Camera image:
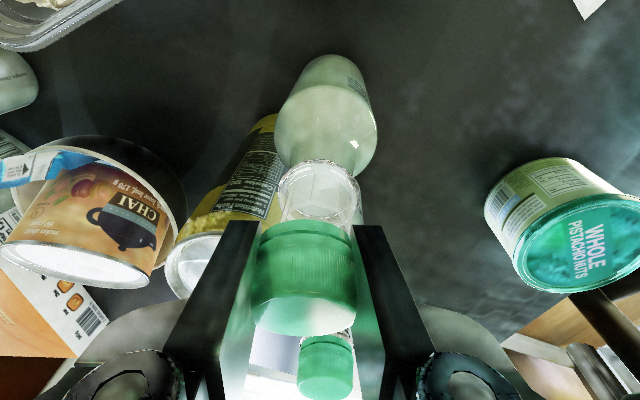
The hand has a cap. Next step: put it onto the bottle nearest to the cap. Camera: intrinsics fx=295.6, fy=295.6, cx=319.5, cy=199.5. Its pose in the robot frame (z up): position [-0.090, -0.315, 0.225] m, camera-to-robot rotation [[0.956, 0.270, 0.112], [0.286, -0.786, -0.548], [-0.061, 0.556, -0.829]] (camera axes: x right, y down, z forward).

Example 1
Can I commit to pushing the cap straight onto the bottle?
No. Swing the cap's back end 5 deg left and 13 deg toward the camera, pivoting on its leading end. Move the cap 0.17 cm right. Then guide it straight on.
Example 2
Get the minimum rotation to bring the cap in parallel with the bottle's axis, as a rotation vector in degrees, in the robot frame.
[-12, -7, 0]
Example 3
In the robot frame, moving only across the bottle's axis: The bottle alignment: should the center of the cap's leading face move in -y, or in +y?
+y
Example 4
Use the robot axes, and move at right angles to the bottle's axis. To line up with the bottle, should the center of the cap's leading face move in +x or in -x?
+x
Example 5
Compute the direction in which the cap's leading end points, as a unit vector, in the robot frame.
[-0.12, 0.20, -0.97]
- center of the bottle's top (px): [314, 230]
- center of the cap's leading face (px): [305, 248]
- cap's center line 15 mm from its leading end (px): [303, 304]
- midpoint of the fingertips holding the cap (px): [305, 254]
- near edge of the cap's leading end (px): [310, 218]
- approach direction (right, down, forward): [0.06, -0.56, 0.83]
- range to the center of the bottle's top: 8.3 cm
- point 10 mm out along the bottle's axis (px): [311, 256]
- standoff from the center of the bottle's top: 0.69 cm
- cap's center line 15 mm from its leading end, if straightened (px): [298, 296]
